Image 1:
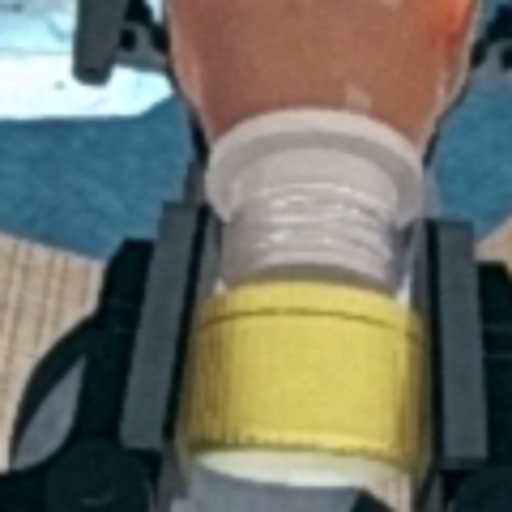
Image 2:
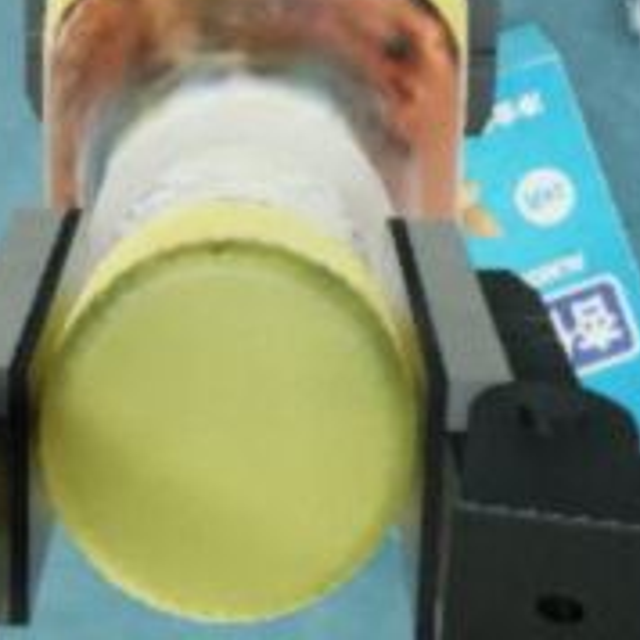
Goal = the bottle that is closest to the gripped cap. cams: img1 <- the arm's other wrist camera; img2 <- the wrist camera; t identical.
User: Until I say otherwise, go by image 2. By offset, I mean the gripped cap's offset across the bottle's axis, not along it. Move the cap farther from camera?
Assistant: No

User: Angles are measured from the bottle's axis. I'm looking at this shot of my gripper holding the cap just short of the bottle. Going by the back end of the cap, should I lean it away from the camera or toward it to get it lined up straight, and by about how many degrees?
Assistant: Away from the camera, 8°
